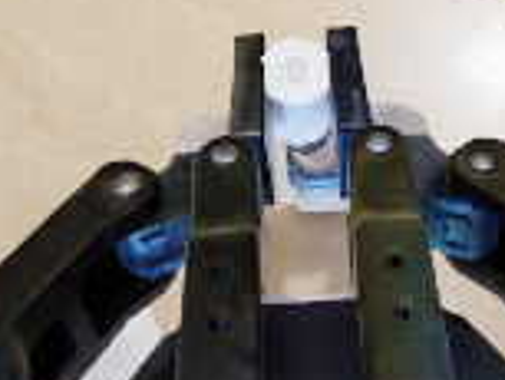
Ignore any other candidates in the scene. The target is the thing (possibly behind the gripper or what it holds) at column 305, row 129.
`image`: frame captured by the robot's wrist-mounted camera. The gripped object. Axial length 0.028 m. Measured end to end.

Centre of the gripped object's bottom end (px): (299, 111)
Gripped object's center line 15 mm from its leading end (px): (297, 90)
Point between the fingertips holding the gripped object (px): (297, 60)
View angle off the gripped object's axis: 20 degrees
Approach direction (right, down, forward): [0.18, 0.31, 0.93]
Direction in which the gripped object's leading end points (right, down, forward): [0.04, 0.41, 0.91]
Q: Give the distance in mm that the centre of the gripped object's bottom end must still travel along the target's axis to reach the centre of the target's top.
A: Hard to tell from this far: about 0 to 16 mm. A closer look would settle it.
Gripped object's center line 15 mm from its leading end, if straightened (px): (289, 96)
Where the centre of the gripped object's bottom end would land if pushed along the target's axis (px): (302, 116)
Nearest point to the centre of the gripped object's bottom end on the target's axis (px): (302, 125)
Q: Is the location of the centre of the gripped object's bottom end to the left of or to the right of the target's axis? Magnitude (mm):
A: 1 mm left
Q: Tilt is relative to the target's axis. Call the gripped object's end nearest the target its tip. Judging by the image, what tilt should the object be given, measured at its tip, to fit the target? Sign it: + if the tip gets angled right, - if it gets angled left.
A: 8°
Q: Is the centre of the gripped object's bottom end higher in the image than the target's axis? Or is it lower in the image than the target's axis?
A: Higher
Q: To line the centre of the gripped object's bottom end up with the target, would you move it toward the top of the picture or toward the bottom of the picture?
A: Down
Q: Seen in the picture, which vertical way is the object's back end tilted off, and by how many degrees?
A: Up, 5°
